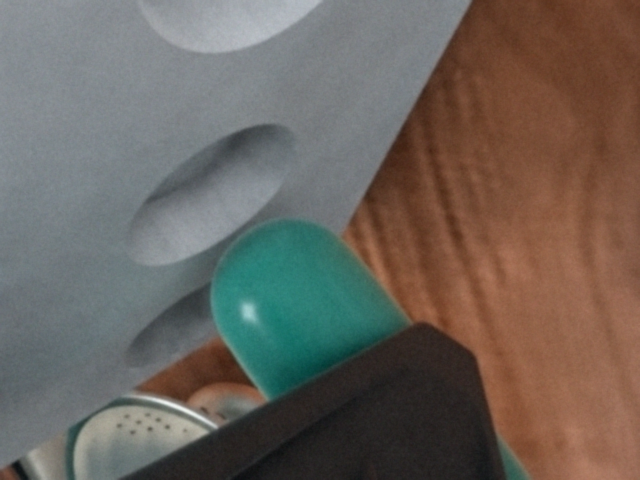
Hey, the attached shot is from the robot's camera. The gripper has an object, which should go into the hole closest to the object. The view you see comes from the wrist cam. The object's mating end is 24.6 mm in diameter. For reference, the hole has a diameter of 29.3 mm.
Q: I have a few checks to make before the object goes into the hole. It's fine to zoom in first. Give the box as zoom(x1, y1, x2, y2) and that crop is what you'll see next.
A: zoom(80, 20, 440, 380)
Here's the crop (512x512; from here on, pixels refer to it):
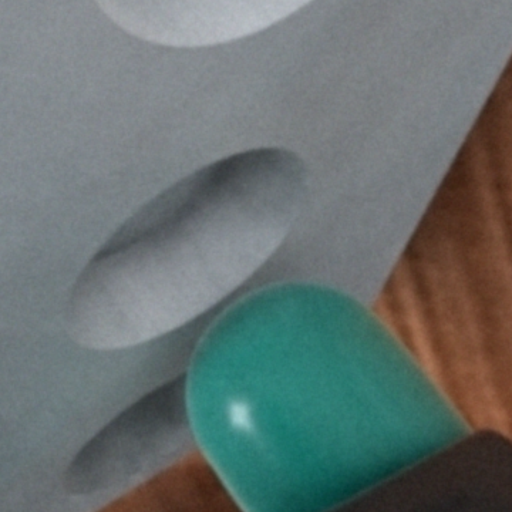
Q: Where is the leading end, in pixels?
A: (230, 305)
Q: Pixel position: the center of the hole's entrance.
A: (194, 254)
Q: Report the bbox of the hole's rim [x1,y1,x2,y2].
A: [64, 147, 309, 349]
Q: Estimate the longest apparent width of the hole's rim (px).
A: 293
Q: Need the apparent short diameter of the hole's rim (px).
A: 122
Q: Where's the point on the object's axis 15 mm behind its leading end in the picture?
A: (313, 411)
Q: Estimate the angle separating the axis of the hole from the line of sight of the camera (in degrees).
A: 66
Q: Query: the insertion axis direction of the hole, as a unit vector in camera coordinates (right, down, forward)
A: [-0.61, -0.74, 0.27]
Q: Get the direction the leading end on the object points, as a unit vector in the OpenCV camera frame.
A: [-0.62, -0.79, 0.01]
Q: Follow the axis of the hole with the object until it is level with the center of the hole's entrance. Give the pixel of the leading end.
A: (215, 285)
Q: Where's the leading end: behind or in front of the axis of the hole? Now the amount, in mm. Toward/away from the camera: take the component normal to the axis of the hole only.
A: 10.2 mm behind
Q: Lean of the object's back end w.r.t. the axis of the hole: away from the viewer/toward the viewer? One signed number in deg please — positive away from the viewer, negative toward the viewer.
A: 15
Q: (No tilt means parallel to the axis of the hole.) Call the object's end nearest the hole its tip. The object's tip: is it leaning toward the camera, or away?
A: toward
